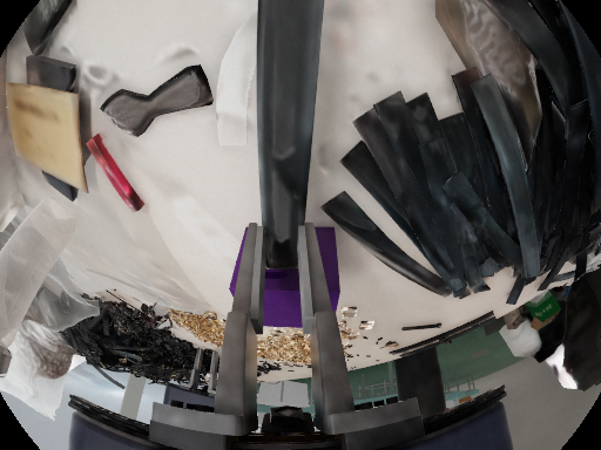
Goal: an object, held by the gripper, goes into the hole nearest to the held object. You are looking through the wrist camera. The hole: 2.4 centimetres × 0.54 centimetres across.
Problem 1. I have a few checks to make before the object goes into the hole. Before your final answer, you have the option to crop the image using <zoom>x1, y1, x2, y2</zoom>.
<zoom>220, 150, 360, 290</zoom>
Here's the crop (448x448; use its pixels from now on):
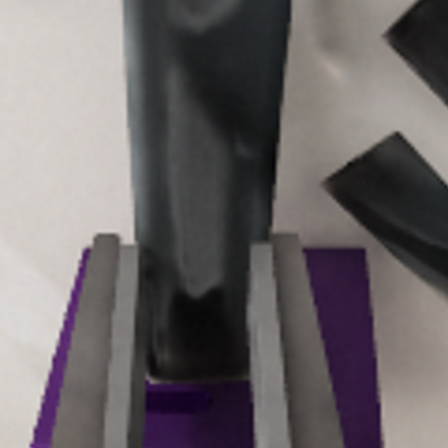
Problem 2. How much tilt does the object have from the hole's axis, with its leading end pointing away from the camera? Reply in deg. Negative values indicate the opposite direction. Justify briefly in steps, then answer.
Leading end at (202, 377)
50 mm back along its center line: (204, 164)
If it were straight, that would be at (175, 162)
The difference has a component of 6.4 px nearer to the camera
At about 4.16 px/mm, that's 6.4 / 4.16 = 1.5 mm
Its rear end leans asin(1.5 / 50) = 2° that way, so its leading end points further from the camera
Answer: +2
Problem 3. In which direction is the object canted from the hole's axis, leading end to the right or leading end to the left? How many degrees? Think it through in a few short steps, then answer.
Leading end at (202, 377)
50 mm back along its center line: (204, 164)
If it were straight, that would be at (175, 162)
The difference has a component of 28.2 px to the right
At about 6.94 px/mm, that's 28.2 / 6.94 = 4.1 mm
Its rear end leans asin(4.1 / 50) = 5° that way, so its leading end points to the left
Answer: 5 deg left
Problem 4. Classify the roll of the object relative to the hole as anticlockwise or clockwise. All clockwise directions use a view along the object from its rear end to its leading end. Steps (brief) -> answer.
Across its leading end, its midline runs from (146, 378) to (258, 375)
Matched to the hole, that would run from (147, 372) to (258, 380)
So it's rolled about 7° anticlockwise
Answer: Anticlockwise
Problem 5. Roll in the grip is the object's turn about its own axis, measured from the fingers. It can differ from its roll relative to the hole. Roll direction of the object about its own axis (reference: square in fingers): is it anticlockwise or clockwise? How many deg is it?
2 deg anticlockwise
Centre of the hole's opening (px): (150, 401)
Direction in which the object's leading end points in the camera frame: [-0.06, 0.73, 0.68]
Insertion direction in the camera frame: [0.03, 0.74, 0.67]
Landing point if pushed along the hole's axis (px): (204, 393)
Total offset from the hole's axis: 10.7 mm
